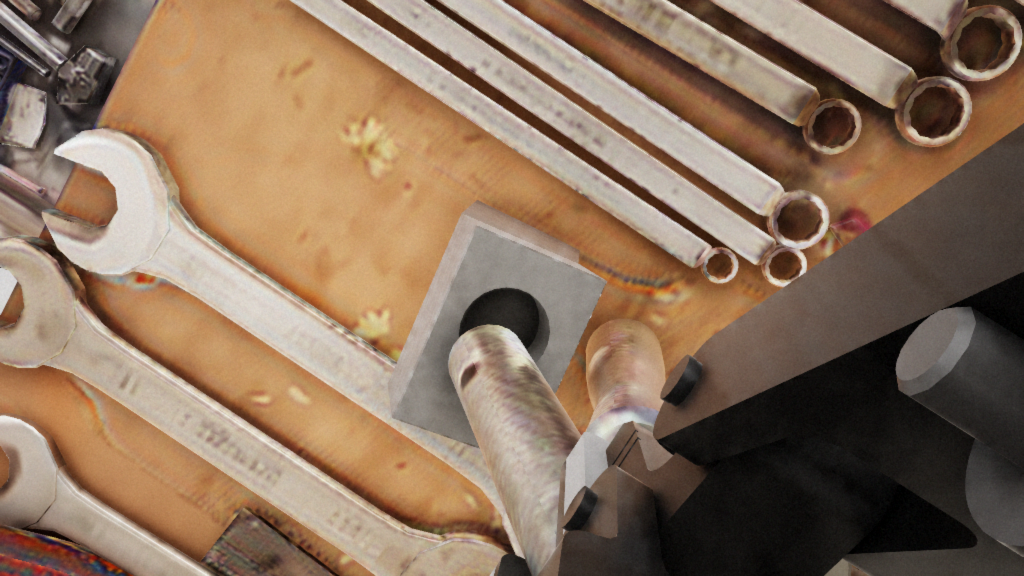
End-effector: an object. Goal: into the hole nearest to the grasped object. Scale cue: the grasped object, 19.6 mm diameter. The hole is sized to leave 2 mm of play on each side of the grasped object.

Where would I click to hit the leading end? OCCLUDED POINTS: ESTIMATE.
[487, 361]
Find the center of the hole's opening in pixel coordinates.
[504, 332]
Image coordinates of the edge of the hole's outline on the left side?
[458, 335]
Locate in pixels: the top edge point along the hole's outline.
[504, 287]
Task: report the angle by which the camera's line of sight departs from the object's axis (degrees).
25 deg
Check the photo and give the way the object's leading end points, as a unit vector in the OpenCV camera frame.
[-0.22, -0.29, 0.93]
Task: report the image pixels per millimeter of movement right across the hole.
3.8
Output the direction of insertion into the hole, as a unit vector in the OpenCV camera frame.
[-0.19, -0.20, 0.96]
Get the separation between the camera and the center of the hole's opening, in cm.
20.2 cm
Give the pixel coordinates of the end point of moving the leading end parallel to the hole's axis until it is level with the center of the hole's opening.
[483, 355]
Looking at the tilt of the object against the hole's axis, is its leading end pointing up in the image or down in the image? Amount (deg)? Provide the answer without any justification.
up, 6 deg
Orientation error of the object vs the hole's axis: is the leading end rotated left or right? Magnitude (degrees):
left, 2 deg
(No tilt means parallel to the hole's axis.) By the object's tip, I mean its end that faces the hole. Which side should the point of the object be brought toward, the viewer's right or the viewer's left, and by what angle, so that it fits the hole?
The viewer's right, 2°
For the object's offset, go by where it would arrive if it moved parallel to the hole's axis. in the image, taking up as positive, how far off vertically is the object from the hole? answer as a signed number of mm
-5.8 mm
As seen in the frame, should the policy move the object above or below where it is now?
Above
